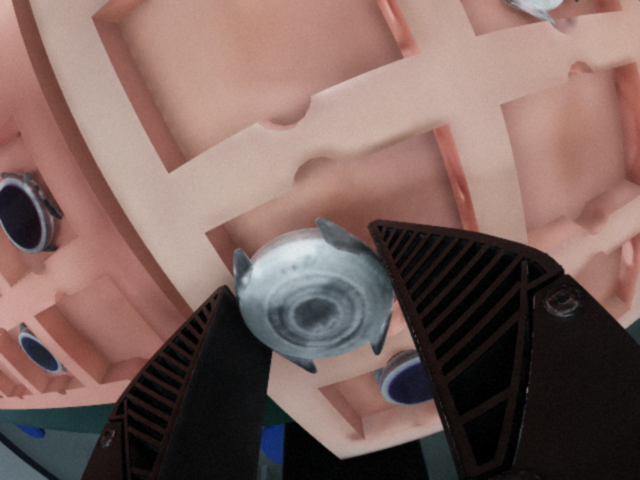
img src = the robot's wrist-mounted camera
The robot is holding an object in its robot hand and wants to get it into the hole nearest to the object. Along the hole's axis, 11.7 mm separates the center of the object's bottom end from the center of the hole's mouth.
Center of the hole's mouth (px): [361, 259]
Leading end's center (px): [315, 291]
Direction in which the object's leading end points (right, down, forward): [-0.04, -0.47, 0.88]
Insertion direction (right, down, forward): [-0.03, -0.44, 0.90]
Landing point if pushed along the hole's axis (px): [314, 270]
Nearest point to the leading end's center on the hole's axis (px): [367, 280]
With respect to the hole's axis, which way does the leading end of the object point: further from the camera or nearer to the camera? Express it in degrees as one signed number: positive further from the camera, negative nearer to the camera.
-2.2
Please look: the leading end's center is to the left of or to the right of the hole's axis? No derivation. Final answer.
Left
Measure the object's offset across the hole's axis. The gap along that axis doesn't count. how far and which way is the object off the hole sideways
15 mm left
